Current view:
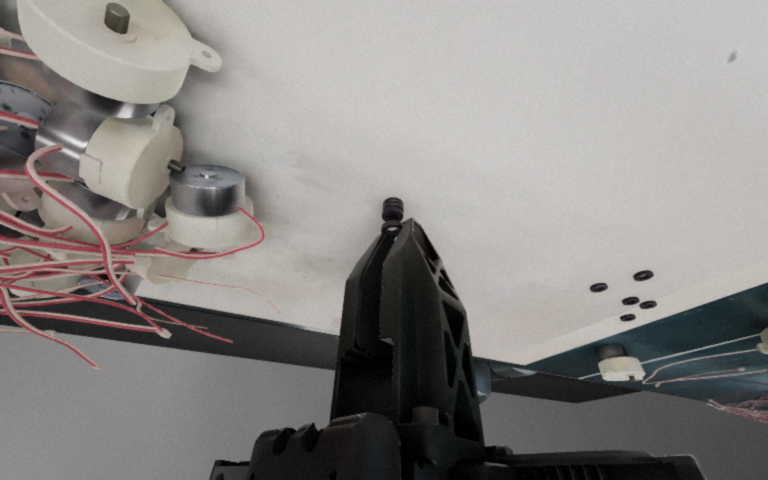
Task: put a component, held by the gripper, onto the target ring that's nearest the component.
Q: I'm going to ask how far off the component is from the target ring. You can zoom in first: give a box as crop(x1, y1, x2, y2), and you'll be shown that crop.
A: crop(320, 160, 420, 260)
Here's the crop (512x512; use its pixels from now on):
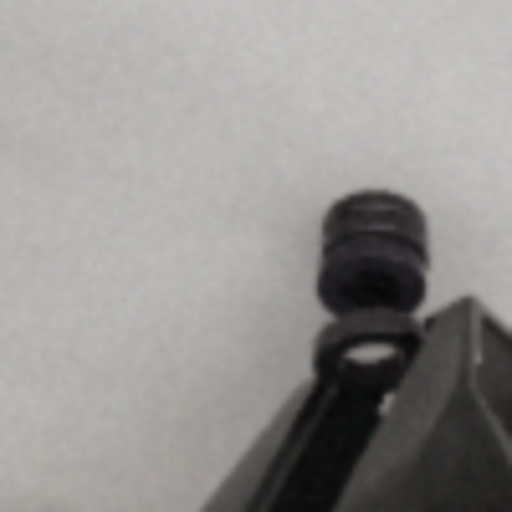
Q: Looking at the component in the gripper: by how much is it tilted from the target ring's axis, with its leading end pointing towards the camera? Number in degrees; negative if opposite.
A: 4
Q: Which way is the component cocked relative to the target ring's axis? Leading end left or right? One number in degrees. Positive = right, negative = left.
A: -6
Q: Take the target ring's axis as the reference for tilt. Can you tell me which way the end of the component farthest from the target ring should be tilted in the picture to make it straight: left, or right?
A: Left
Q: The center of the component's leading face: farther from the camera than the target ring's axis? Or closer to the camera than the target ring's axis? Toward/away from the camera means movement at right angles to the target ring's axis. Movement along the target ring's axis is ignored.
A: Closer
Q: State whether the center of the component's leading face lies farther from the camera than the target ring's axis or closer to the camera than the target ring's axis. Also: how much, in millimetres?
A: Closer, 4.5 mm
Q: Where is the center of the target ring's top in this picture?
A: (370, 291)
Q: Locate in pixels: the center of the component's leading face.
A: (370, 343)
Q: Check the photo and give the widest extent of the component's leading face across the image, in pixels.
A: 119 px
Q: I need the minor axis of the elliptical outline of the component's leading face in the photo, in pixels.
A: 70 px
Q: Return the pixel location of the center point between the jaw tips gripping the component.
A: (388, 349)
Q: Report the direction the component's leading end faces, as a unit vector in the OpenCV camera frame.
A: [-0.08, -0.83, 0.55]
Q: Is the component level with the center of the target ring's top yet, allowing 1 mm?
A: No
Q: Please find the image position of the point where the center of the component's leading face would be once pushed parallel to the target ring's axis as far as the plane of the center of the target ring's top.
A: (371, 255)
